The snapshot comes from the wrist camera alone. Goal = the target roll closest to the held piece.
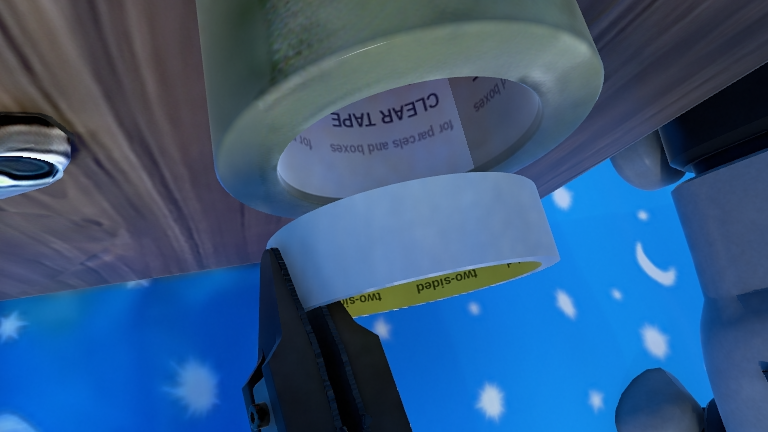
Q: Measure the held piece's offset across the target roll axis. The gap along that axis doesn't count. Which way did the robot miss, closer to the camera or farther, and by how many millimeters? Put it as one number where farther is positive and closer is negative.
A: +22.7 mm
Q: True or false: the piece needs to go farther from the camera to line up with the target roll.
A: False
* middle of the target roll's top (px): (410, 159)
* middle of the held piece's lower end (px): (402, 228)
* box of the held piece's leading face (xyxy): [266, 171, 535, 265]
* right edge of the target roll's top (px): (592, 113)
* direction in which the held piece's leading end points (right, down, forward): [-0.21, -0.94, 0.28]
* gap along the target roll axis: 15.9 mm
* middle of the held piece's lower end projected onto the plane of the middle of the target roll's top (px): (392, 188)
